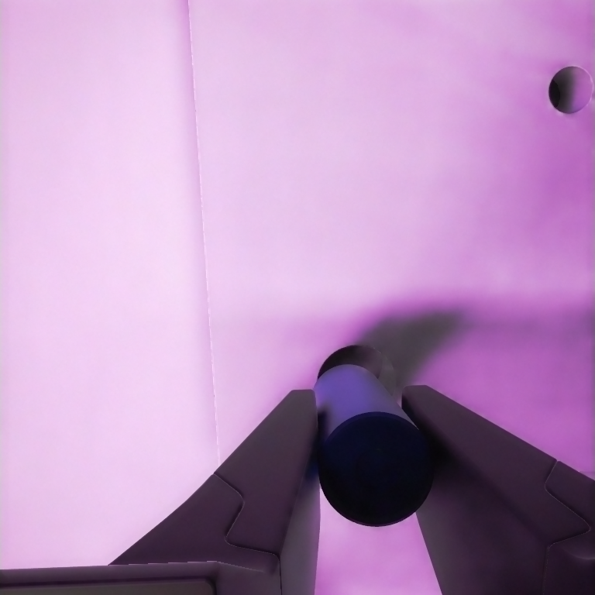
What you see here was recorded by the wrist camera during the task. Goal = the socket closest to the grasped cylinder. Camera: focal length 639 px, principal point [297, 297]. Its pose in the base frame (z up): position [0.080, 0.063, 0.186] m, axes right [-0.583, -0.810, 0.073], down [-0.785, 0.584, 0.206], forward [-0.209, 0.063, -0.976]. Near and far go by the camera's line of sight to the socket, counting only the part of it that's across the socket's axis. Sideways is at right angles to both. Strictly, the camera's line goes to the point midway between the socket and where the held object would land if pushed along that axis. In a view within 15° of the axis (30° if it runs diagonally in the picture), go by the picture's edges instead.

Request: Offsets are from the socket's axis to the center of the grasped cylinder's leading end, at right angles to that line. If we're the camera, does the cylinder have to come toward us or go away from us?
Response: toward us
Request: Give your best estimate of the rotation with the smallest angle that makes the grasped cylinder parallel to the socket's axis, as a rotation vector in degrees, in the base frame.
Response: [-3, -11, 0]
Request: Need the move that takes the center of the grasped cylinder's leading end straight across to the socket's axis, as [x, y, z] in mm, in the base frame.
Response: [1.0, -3.5, 0.0]
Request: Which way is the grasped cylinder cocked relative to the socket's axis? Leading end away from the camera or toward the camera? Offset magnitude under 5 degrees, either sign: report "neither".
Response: Away
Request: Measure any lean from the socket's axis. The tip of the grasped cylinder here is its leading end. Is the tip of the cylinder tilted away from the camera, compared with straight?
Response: Yes
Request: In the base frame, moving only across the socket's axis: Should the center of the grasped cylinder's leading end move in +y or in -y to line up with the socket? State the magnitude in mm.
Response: -y, 3.5 mm
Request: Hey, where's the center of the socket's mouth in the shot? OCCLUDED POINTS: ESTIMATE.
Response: [356, 383]
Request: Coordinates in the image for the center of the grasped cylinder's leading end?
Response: [347, 401]
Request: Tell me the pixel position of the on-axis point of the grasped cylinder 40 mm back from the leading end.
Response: [369, 452]
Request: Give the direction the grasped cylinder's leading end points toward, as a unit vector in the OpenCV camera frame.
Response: [0.00, -0.03, 1.00]
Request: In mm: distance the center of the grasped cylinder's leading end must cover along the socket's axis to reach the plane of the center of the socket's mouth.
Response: 2.8 mm
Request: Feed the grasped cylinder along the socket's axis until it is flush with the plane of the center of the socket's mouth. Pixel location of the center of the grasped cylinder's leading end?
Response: [345, 396]
